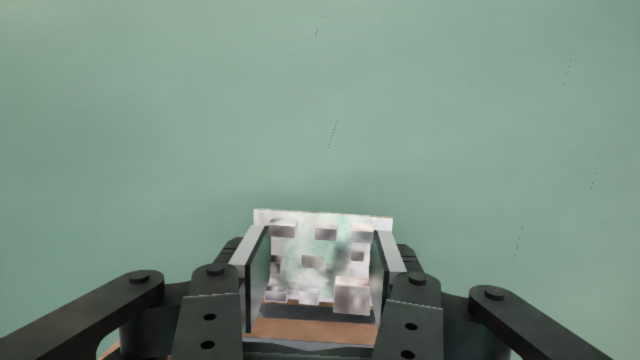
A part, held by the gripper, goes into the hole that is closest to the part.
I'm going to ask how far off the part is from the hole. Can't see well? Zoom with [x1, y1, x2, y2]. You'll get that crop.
[140, 70, 430, 360]
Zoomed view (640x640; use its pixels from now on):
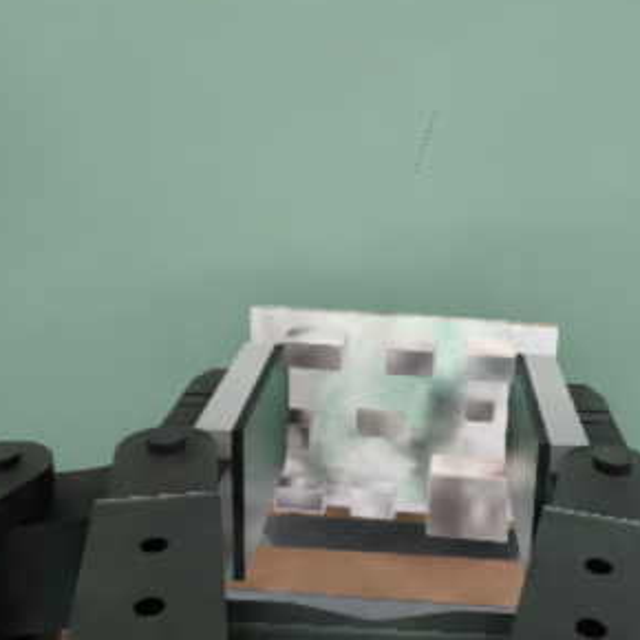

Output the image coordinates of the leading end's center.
(394, 520)

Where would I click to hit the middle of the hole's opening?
(395, 537)

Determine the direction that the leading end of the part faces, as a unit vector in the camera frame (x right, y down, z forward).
[-0.03, 0.95, 0.32]

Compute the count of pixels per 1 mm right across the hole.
5.5

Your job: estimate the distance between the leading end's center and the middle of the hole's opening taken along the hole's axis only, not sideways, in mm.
4.3 mm

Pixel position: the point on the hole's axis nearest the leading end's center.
(395, 514)

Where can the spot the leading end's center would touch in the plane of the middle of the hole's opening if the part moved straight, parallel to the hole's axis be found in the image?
(394, 543)

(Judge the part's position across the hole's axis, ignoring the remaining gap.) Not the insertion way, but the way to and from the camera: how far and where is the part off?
2.4 mm too close to the camera

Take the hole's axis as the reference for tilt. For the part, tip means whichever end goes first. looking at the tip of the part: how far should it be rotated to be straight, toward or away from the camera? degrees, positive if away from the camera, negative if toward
-10°

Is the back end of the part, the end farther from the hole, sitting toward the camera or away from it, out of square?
Toward the camera

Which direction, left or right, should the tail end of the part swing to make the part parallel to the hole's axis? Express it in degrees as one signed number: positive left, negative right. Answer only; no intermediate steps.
1

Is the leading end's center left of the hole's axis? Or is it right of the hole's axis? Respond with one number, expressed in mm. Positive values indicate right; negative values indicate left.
-0.2
